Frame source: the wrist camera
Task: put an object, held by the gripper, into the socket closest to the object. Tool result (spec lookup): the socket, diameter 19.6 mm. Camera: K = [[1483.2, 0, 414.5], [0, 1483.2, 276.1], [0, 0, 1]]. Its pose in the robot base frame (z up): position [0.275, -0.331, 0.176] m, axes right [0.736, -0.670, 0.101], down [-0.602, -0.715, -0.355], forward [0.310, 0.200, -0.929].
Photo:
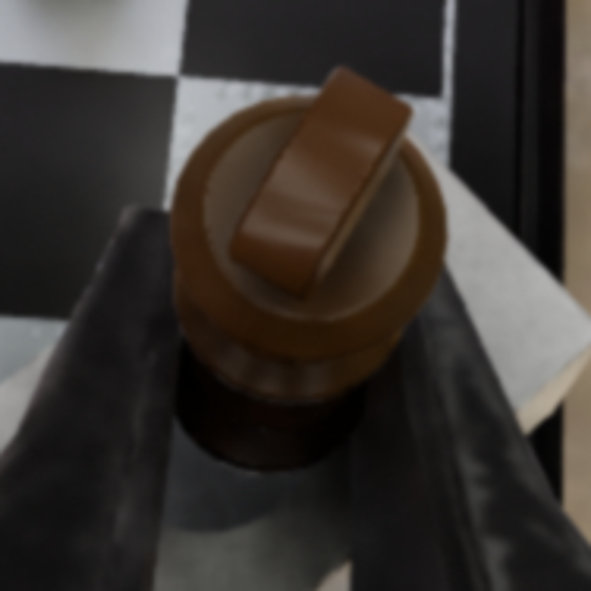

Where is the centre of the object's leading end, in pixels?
(267, 379)

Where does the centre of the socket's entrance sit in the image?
(208, 423)

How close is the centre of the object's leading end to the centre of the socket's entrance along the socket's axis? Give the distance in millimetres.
3.3 mm

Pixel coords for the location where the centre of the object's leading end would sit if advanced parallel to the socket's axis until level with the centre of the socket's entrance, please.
(267, 389)

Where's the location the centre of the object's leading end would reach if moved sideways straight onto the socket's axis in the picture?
(207, 413)

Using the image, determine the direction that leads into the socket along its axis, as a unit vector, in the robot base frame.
[0.00, 0.00, -1.00]

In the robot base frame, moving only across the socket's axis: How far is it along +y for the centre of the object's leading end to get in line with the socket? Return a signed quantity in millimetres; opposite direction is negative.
1.0

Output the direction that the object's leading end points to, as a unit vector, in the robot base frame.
[0.01, 0.09, -1.00]

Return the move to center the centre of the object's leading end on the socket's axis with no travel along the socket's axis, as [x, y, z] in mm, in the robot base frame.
[-6.0, 1.0, 0.0]

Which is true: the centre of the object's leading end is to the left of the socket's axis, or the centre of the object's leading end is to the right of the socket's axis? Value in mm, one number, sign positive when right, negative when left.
5.4

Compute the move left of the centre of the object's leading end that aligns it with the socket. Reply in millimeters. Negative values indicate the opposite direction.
5.4

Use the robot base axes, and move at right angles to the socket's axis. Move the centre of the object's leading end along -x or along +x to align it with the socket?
-x

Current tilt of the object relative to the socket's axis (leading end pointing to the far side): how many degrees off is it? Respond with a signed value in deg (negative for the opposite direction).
5

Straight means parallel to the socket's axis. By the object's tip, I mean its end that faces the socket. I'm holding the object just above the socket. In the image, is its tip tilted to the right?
No

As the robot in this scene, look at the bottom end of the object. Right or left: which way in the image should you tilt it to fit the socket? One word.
right

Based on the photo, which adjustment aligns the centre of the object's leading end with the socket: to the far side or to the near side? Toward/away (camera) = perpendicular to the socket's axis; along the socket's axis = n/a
near side

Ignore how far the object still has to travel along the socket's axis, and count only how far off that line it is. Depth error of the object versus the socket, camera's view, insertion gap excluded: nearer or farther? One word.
farther
